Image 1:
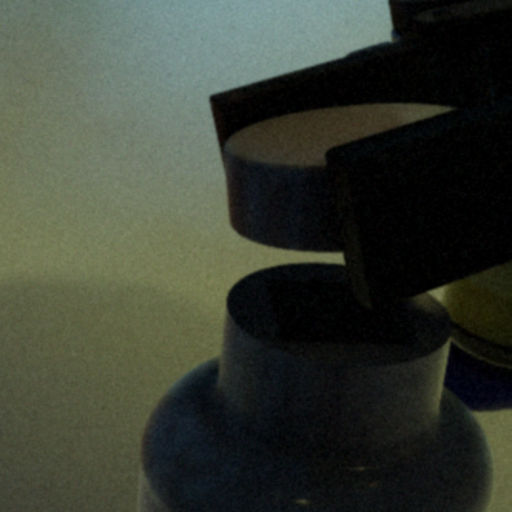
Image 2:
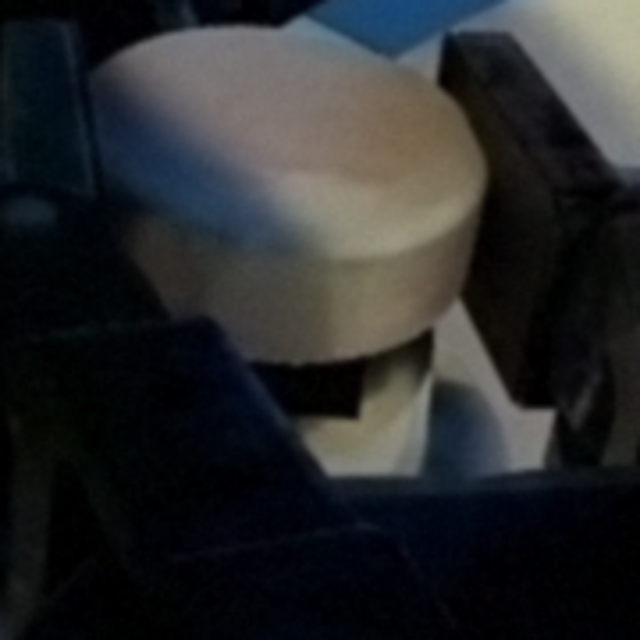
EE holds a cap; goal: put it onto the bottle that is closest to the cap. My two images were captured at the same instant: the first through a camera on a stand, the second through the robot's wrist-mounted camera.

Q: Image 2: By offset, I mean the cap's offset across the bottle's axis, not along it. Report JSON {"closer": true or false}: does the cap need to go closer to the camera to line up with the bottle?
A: {"closer": false}
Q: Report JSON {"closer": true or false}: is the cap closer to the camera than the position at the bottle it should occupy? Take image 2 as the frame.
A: {"closer": true}
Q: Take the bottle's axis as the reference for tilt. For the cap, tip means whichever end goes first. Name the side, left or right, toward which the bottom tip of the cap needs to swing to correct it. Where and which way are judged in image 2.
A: right
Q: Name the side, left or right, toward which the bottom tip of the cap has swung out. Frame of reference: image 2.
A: left
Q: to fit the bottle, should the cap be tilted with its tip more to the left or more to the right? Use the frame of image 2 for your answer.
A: right
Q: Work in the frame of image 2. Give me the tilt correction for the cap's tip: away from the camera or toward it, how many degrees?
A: Away from the camera, 9.4°
